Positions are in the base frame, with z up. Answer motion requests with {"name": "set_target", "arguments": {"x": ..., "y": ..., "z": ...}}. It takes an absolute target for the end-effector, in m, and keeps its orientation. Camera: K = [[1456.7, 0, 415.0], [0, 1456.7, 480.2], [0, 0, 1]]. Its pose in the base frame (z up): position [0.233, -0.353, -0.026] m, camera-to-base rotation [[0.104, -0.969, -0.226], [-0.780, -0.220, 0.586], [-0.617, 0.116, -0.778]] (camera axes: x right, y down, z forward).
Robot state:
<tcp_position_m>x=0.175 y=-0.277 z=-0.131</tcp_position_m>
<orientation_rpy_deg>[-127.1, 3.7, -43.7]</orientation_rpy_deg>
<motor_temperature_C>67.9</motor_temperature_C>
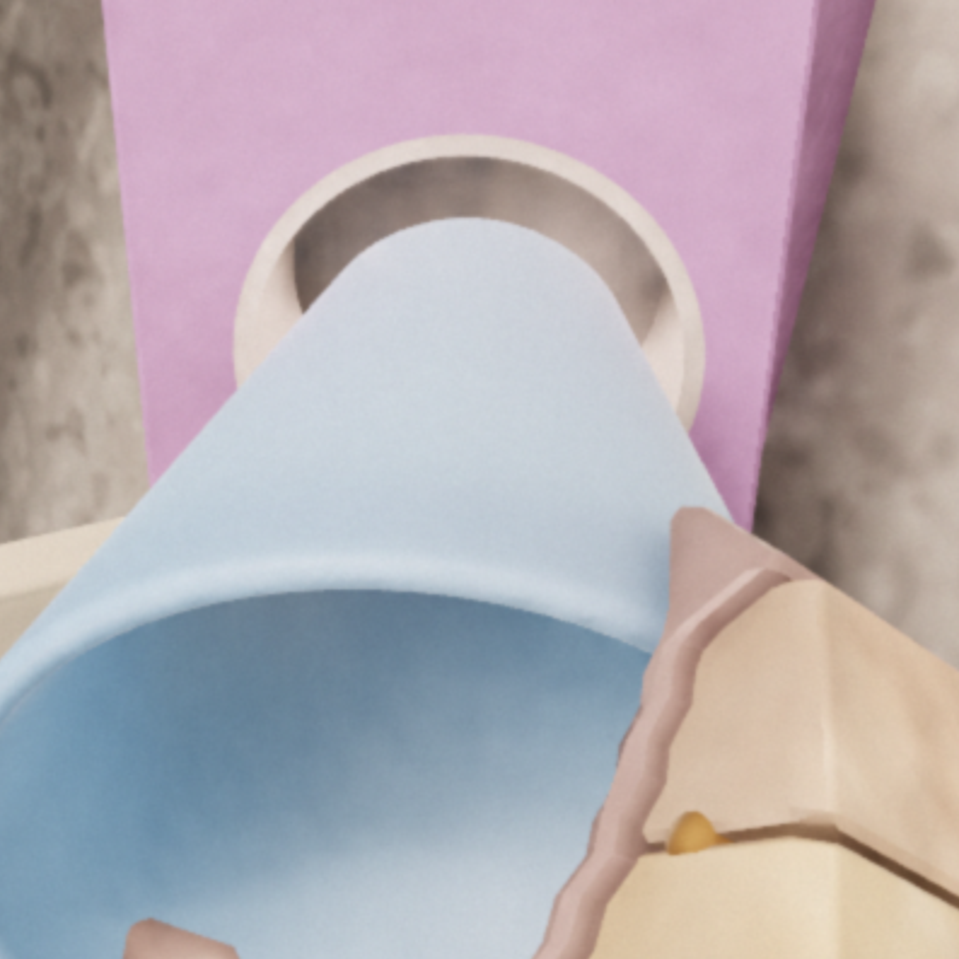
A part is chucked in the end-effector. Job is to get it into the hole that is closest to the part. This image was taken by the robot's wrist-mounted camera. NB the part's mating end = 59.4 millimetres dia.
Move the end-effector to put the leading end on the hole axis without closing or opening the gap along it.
{"name": "set_target", "arguments": {"x": 0.170, "y": -0.276, "z": -0.132}}
